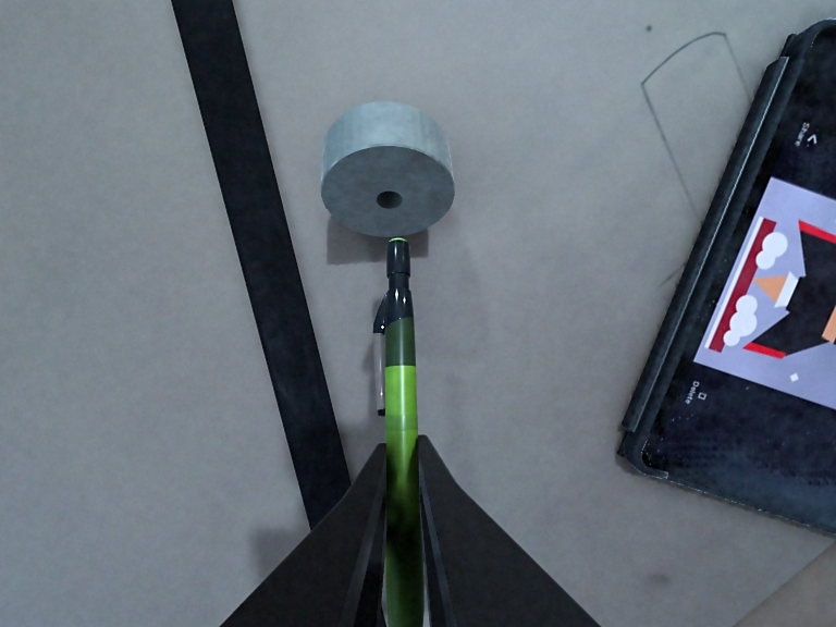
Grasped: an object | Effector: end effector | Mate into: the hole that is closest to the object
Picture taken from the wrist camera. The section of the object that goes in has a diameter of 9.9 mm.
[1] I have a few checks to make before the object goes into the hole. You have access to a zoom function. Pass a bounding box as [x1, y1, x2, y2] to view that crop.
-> [310, 160, 480, 330]
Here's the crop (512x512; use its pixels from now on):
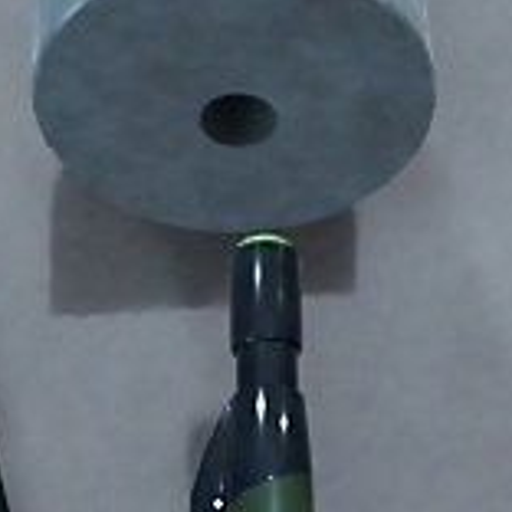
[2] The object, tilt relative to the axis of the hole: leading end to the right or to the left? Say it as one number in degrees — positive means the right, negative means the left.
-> 2
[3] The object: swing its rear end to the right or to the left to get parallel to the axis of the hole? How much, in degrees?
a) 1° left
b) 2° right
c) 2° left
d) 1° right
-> b
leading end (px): (264, 246)
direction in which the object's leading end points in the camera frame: [-0.04, -0.96, 0.29]
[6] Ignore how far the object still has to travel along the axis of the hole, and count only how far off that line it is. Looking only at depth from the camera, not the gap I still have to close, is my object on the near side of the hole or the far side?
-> It's on the far side.
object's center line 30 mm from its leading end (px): (268, 453)
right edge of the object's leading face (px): (293, 245)
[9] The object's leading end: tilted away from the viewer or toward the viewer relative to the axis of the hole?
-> toward
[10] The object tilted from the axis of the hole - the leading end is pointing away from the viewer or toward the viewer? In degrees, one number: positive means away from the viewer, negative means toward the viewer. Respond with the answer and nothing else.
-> -3
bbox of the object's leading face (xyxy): [235, 230, 293, 260]
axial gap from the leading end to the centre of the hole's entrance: 19.4 mm
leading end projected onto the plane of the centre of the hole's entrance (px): (258, 130)
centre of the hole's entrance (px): (238, 121)
